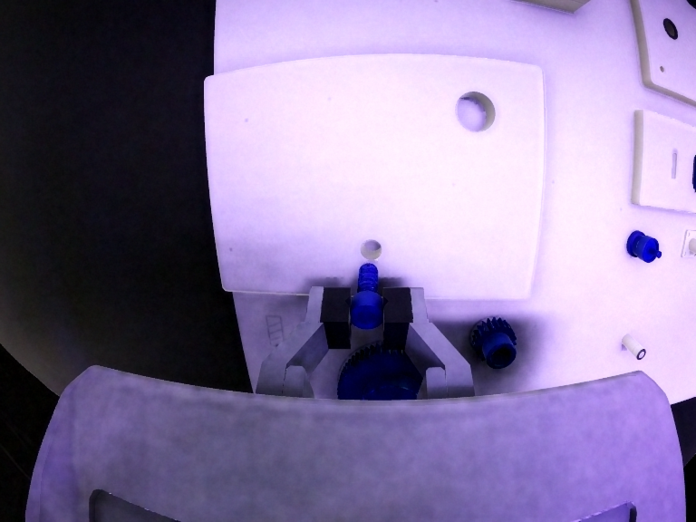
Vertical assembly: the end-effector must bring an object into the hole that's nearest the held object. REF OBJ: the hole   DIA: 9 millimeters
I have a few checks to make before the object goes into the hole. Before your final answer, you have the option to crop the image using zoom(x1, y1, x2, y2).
zoom(320, 220, 430, 330)
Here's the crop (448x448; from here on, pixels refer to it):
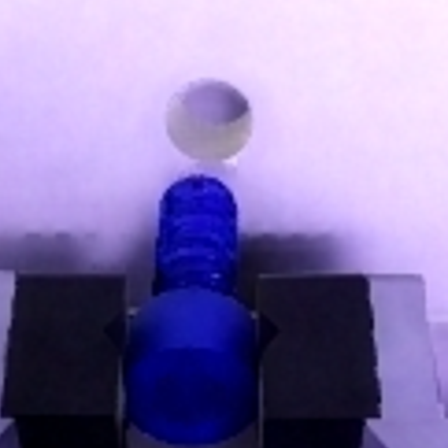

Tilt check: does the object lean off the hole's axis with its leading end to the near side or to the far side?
near side

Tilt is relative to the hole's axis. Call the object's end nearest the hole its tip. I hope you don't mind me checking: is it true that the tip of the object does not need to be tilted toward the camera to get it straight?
Yes

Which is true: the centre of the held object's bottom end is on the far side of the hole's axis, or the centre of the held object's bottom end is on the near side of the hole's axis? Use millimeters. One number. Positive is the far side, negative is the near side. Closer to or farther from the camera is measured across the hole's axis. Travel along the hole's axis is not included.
9

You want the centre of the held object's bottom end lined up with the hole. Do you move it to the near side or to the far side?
near side

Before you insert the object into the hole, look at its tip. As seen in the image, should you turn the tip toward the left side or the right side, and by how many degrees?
The right side, 6 degrees

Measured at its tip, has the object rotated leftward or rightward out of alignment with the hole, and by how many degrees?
Leftward, 6°
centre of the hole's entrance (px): (209, 121)
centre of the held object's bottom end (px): (199, 206)
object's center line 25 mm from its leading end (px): (193, 372)
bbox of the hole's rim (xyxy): [166, 80, 251, 162]
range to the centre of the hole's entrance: 13.9 cm
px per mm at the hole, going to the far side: 9.1
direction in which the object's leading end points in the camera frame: [0.07, -0.58, 0.81]
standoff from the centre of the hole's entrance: 2 mm
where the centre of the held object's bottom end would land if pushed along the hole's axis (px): (200, 200)
